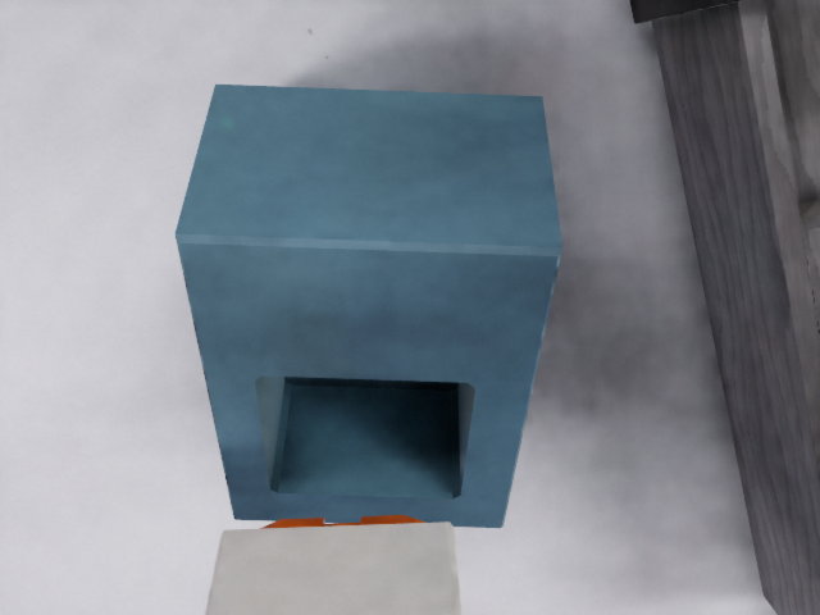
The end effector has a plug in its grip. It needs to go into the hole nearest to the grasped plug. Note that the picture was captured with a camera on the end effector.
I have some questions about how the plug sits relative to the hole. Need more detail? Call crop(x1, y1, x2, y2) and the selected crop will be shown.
crop(150, 115, 650, 615)
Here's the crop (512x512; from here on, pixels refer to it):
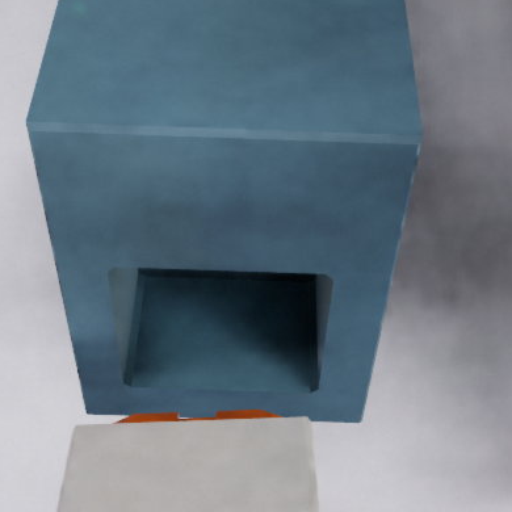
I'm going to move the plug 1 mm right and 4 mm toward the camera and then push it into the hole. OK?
Not yet. Tilt the plug's tail end 17° away from the camera, pivoting on its leading end. Roll it 4° clockwise, as seen from its tail end. Then make that move, and push it straight in.
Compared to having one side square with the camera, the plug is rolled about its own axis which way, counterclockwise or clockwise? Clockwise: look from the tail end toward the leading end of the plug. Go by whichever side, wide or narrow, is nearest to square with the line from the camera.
Counterclockwise
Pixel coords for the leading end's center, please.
[202, 456]
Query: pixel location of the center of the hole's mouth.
[220, 335]
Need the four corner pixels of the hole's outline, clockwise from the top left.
[106, 266], [334, 274], [317, 393], [123, 387]
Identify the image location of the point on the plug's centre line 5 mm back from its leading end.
[200, 488]
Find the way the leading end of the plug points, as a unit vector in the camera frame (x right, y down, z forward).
[-0.02, -0.52, 0.86]
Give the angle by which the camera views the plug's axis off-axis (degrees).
46°
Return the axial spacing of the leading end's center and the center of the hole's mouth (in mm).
15 mm
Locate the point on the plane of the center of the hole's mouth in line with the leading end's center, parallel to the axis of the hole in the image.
[209, 350]
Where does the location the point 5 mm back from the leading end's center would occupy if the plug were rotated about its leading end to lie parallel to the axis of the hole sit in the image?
[199, 495]
